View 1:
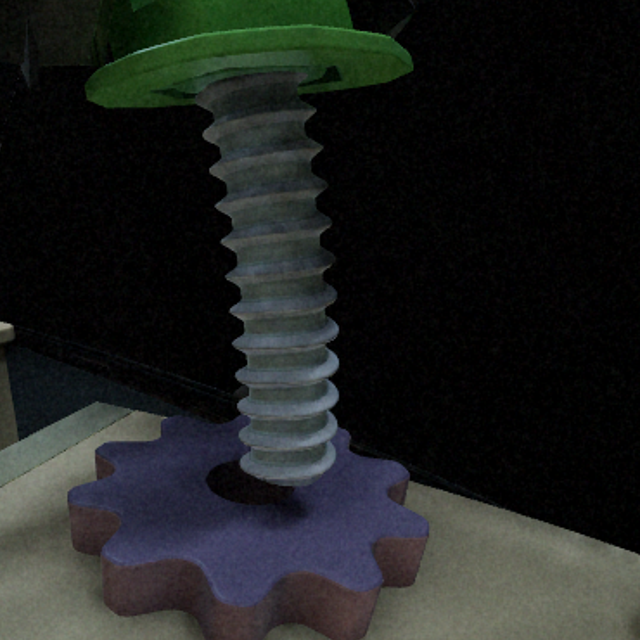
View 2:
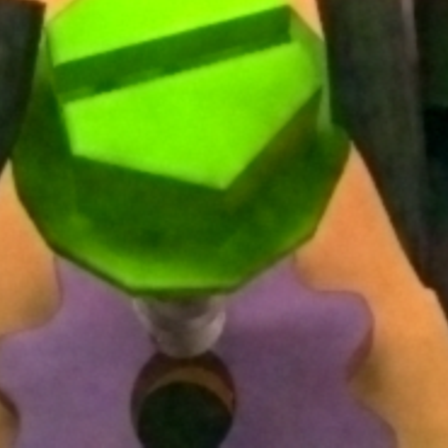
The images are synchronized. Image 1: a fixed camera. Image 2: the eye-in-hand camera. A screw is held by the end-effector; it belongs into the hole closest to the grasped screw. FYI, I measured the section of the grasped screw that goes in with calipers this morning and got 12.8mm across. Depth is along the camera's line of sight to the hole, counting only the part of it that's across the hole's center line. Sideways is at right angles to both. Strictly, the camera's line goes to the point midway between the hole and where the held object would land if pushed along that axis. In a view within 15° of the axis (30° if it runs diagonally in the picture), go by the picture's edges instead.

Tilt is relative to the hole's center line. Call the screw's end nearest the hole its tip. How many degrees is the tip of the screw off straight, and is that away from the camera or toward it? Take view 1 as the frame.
3.0°, away from the camera
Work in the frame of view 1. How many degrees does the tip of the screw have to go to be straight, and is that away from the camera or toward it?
3.0°, toward the camera
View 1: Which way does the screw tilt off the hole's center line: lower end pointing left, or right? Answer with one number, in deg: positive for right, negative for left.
4.2
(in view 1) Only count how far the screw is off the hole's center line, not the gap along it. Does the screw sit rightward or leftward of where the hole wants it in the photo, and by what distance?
Rightward, 4.2 mm
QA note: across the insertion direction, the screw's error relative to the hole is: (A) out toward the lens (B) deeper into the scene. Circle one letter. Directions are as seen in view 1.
A
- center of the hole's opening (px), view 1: (251, 480)
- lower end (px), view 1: (281, 470)
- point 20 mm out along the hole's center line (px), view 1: (256, 345)
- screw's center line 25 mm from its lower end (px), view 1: (274, 275)
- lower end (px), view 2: (183, 311)
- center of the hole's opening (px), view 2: (182, 401)
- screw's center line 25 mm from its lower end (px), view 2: (184, 222)
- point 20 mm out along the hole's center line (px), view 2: (168, 340)
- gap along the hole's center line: 5.7 mm
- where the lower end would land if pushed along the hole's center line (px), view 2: (186, 329)
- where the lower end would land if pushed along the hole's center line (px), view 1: (277, 508)
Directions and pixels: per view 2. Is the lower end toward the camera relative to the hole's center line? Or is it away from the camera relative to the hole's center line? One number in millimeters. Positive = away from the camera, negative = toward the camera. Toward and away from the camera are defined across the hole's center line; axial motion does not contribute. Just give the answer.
8.0
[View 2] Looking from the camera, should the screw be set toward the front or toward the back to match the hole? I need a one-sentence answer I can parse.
It should be set toward the front.
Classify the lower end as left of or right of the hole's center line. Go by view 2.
right
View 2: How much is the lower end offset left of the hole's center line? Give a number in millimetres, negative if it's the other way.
-2.5
